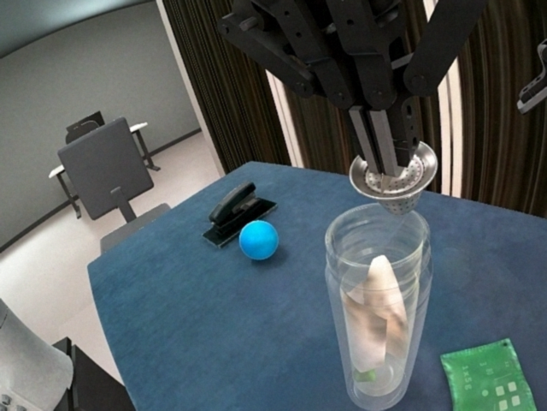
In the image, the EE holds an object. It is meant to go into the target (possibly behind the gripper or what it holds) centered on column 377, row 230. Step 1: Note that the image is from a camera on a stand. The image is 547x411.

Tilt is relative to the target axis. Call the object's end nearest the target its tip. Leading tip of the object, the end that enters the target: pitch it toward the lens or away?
Toward the lens
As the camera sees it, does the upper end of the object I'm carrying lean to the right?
No
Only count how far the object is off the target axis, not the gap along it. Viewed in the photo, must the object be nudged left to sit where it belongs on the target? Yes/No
Yes
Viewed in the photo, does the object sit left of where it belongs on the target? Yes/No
No
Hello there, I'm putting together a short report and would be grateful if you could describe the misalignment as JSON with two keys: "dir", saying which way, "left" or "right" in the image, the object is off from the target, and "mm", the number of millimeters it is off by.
{"dir": "right", "mm": 13.6}
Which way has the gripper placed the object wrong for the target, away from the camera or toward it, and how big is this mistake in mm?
Away from the camera, 22.0 mm.
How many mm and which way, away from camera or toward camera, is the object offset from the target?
22.0 mm away from the camera.
